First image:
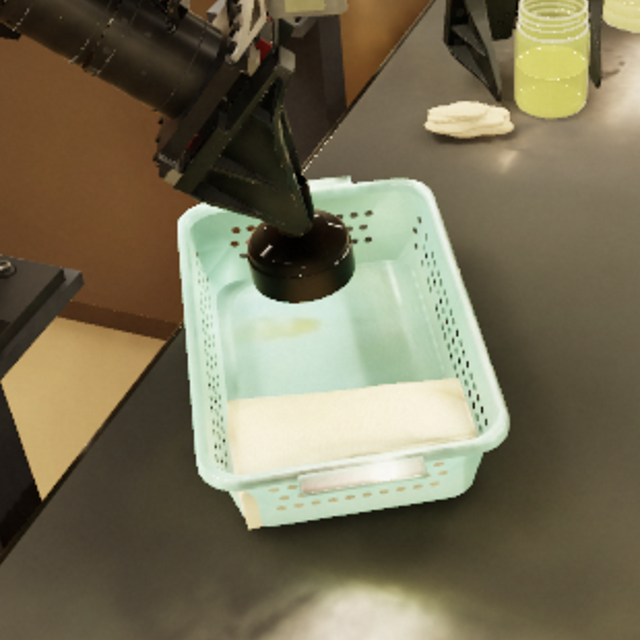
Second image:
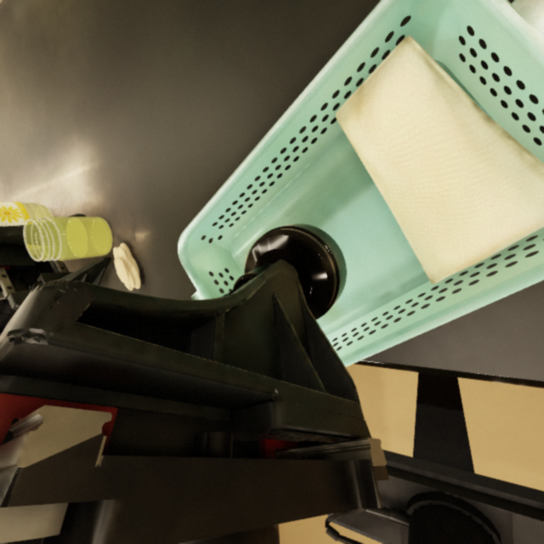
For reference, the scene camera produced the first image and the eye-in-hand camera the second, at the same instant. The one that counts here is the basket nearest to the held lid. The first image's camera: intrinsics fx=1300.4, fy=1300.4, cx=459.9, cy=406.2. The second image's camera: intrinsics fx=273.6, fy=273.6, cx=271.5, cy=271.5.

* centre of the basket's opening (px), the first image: (328, 309)
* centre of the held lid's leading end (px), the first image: (304, 271)
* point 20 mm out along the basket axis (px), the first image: (325, 283)
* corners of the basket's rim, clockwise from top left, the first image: (183, 208), (421, 178), (506, 433), (207, 480)
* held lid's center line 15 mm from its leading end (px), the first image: (300, 252)
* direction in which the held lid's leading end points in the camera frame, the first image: [0.08, 0.72, 0.68]
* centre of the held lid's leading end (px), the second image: (300, 270)
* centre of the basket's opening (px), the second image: (326, 234)
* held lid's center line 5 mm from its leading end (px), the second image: (297, 271)
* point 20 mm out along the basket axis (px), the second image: (316, 236)
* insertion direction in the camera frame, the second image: [0.49, -0.17, 0.85]
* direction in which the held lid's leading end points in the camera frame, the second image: [0.46, -0.23, 0.86]
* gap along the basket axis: 12 mm
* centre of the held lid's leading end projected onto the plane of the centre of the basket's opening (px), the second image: (306, 267)
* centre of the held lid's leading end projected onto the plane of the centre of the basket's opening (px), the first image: (305, 286)
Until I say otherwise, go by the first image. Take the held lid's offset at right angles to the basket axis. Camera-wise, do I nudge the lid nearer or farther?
nearer
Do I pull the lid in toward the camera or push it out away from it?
Pull it in toward the camera, 26 mm.
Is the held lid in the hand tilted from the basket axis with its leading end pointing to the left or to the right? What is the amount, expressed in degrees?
4° right
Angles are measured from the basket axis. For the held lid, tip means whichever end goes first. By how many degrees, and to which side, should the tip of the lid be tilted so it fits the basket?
4° to the left
